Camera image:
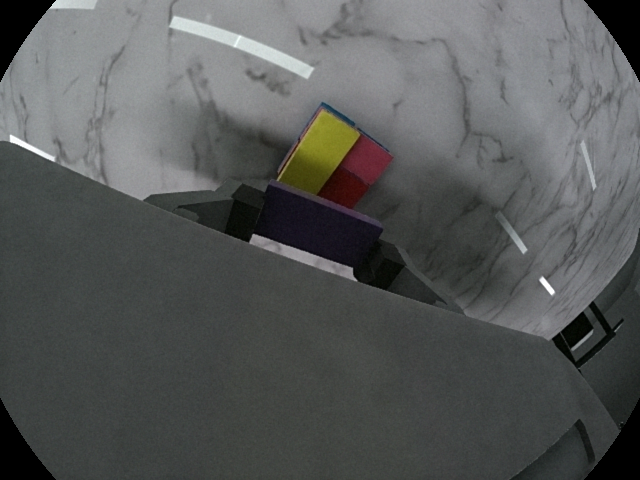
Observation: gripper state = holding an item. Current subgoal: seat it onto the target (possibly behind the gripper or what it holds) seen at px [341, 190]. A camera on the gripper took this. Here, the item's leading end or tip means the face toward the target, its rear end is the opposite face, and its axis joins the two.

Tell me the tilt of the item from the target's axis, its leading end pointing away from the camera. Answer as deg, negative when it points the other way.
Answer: 7.2

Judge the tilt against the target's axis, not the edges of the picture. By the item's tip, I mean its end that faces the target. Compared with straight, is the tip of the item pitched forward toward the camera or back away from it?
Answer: The tip is pitched back away from the camera.

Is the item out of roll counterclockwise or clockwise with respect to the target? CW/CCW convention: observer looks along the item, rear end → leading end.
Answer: counterclockwise

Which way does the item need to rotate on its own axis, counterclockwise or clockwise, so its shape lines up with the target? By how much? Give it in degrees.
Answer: 9.5° clockwise

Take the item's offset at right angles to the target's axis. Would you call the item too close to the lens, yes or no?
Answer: Yes

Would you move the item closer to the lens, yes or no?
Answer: No

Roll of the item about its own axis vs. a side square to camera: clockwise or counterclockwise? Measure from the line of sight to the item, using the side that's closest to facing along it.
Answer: clockwise

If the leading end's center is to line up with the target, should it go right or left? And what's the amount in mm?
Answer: 12.8 mm right

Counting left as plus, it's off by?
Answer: 12.8 mm

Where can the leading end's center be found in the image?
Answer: [317, 222]

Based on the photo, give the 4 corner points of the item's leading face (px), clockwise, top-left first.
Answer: [270, 178], [379, 221], [356, 260], [254, 224]

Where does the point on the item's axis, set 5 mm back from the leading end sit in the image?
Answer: [317, 228]

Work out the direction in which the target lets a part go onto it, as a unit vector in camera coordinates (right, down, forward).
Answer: [-0.06, -0.60, 0.79]

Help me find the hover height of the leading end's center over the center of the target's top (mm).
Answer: 35.6

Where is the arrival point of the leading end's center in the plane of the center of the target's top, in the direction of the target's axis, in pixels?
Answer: [313, 183]

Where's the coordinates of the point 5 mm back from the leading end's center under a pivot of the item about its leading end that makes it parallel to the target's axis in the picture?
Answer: [318, 230]
